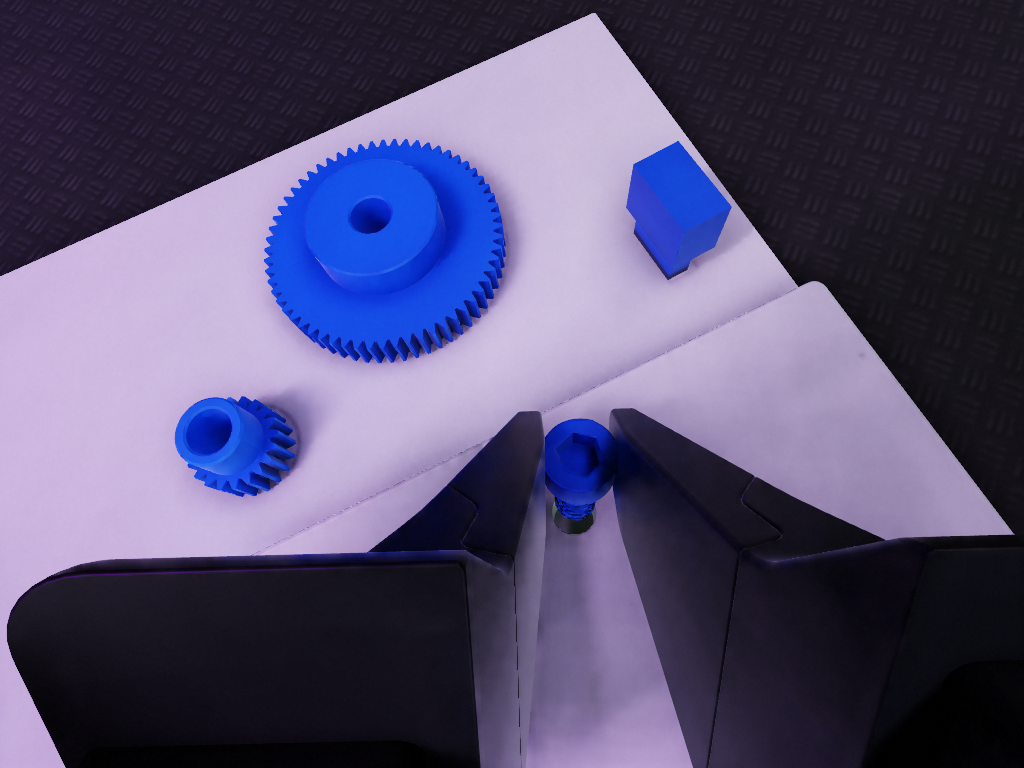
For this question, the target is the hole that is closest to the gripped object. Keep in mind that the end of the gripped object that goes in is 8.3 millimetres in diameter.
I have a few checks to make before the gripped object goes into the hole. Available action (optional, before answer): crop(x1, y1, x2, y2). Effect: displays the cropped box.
crop(530, 450, 640, 560)
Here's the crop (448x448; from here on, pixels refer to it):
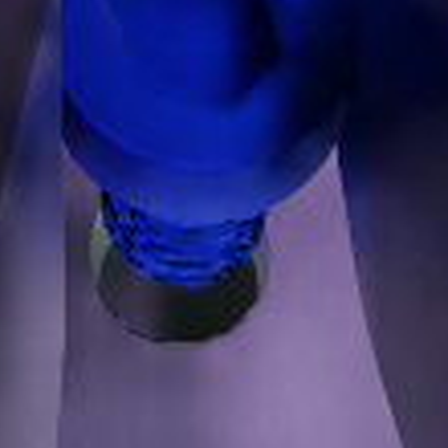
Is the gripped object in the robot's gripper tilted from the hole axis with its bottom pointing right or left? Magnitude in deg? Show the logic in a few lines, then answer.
Bottom at (183, 204)
20 mm back along its center line: (191, 84)
If it were straight, that would be at (186, 133)
The difference has a component of 6.5 px right
At about 23.4 px/mm, that's 6.5 / 23.4 = 0.3 mm
Its back end leans asin(0.3 / 20) = 1° that way, so its bottom points left
=> Left, 1°
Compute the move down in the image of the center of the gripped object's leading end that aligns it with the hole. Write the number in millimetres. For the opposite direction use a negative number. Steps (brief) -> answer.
Bottom at (183, 204), hole at (179, 253)
Gap along the axis ≈ 3.8 mm
Pushed straight in, it lands at (183, 216)
Its miss has a component of 36.9 px up in the image
Scale that way ≈ 19.63 px/mm
Offset = 36.9 / 19.63 = 1.9 mm
=> +1.9
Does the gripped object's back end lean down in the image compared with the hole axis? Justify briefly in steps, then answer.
Bottom at (183, 204)
20 mm back along its center line: (191, 84)
If it were straight, that would be at (186, 133)
The difference has a component of 49.3 px up in the image
At about 23.14 px/mm, that's 49.3 / 23.14 = 2.1 mm
Its back end leans asin(2.1 / 20) = 6° that way, so its bottom points down in the image
=> No
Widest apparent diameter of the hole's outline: 179 px
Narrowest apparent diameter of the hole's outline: 173 px
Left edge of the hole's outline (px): (91, 254)
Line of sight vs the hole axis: 8°
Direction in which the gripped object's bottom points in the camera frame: [0.07, 0.43, 0.90]
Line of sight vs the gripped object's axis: 15°
